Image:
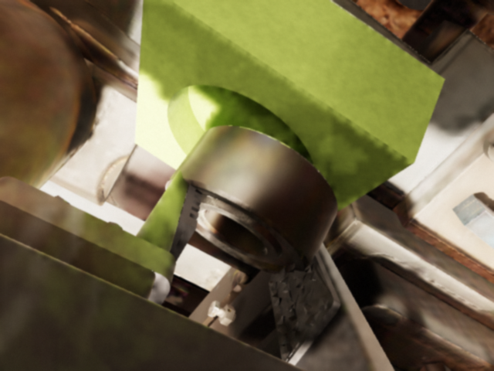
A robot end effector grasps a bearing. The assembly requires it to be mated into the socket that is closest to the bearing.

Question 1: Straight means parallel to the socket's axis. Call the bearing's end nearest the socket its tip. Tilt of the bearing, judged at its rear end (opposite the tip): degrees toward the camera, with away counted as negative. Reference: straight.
-4.3°

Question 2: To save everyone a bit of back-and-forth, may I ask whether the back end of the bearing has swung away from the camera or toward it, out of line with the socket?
Away

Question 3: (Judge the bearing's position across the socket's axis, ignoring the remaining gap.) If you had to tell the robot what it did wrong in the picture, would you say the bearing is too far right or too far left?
I'd say it's too far right.
